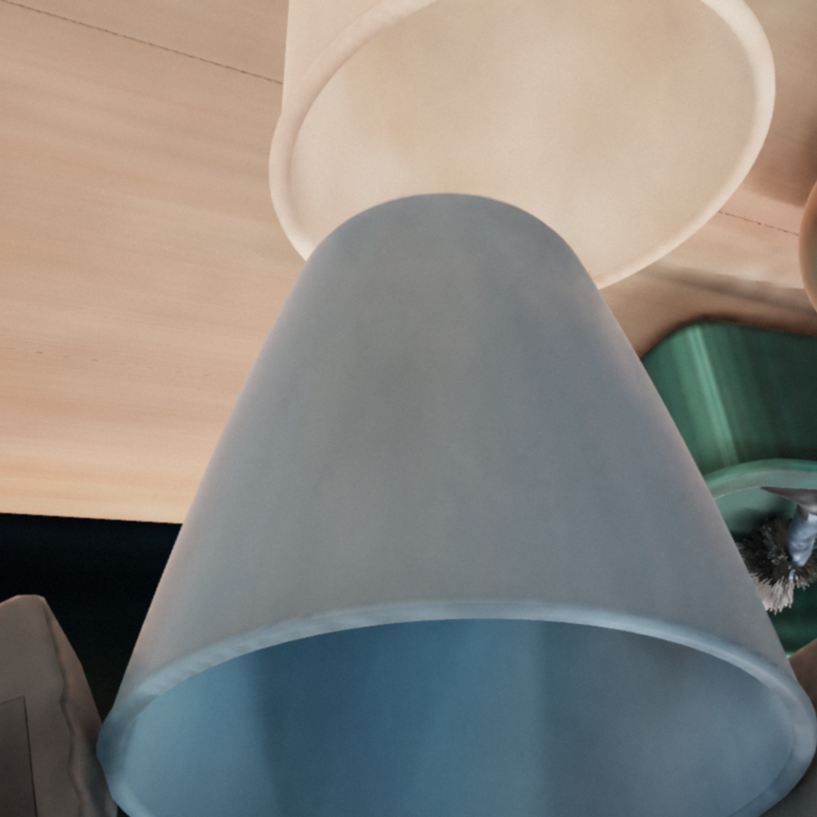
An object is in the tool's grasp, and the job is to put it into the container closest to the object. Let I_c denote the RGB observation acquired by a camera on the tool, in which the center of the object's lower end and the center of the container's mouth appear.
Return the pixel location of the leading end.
(441, 308)

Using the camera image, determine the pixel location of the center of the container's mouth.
(522, 176)

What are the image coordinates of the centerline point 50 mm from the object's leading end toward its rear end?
(450, 557)

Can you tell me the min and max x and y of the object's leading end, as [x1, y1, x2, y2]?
[297, 186, 585, 405]

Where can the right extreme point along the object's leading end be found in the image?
(585, 285)

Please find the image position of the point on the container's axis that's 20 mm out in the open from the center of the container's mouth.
(543, 268)

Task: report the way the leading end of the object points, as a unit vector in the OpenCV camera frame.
[-0.03, -0.79, 0.61]

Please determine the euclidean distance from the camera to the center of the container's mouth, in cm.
18.9 cm

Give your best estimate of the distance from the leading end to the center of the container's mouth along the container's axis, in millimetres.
26 mm

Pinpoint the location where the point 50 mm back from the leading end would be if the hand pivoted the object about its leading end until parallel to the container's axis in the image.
(490, 591)

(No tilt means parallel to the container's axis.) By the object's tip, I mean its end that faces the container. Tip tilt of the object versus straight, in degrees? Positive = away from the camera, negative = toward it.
+15°

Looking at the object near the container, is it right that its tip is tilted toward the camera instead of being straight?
No

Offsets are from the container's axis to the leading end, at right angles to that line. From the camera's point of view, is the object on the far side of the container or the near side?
The near side
